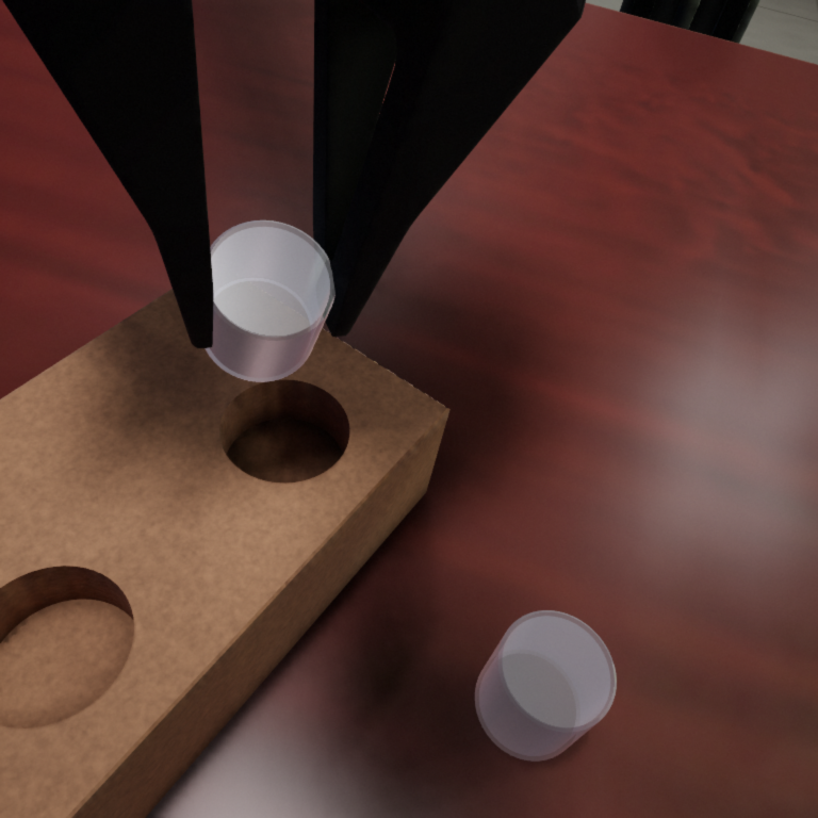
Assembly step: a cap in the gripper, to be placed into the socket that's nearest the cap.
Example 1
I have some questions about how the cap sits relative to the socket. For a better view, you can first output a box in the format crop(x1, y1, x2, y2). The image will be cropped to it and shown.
crop(110, 150, 500, 540)
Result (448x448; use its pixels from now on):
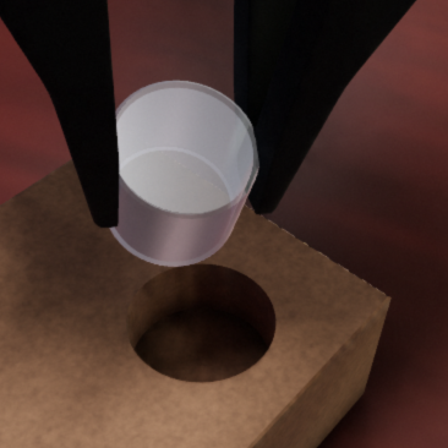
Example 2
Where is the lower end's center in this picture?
(171, 204)
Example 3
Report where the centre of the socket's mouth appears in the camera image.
(202, 319)
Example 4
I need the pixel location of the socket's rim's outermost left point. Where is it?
(125, 321)
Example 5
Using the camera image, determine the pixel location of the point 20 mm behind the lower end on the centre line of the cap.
(182, 159)
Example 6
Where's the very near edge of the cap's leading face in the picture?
(168, 266)
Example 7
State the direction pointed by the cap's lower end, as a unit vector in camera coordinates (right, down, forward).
[-0.29, 0.29, 0.91]
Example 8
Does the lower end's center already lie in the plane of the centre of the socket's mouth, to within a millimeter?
No
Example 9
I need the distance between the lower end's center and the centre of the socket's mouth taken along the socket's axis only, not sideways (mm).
14.1 mm
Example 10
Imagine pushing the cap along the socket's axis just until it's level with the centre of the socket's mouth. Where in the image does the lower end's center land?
(172, 253)
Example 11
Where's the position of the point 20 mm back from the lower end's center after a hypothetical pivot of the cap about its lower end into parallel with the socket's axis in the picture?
(167, 123)
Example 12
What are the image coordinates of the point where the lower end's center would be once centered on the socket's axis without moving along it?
(202, 273)
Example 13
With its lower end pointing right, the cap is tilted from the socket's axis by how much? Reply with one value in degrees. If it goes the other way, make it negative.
-7
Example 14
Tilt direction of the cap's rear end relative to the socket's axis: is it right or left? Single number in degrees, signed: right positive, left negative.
7
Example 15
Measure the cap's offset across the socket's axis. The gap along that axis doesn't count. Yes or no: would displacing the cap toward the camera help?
Yes
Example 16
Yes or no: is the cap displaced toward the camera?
No
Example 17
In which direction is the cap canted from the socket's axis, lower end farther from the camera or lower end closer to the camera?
Farther
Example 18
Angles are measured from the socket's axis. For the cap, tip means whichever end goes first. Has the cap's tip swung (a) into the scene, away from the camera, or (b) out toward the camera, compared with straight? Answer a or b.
a
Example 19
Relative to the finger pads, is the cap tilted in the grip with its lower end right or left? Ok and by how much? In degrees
0°
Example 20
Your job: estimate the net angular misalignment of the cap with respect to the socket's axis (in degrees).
23°
